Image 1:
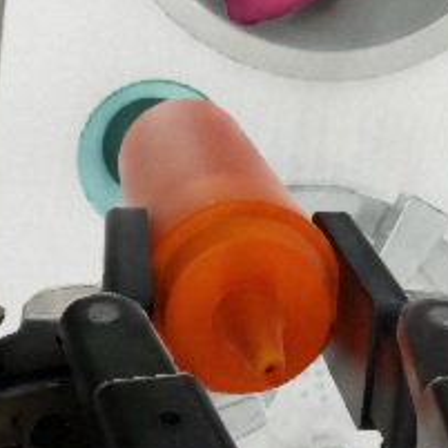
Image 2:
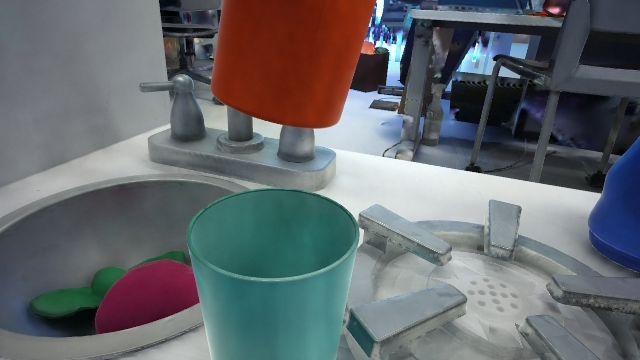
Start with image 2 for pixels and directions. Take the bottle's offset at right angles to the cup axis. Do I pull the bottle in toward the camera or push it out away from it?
Pull it in toward the camera, 6.4 mm.

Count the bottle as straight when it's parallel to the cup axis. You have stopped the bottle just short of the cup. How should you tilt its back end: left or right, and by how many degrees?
Left, 12°

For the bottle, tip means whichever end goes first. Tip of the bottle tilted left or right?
Left

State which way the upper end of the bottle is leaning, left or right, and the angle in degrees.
Right, 12 degrees
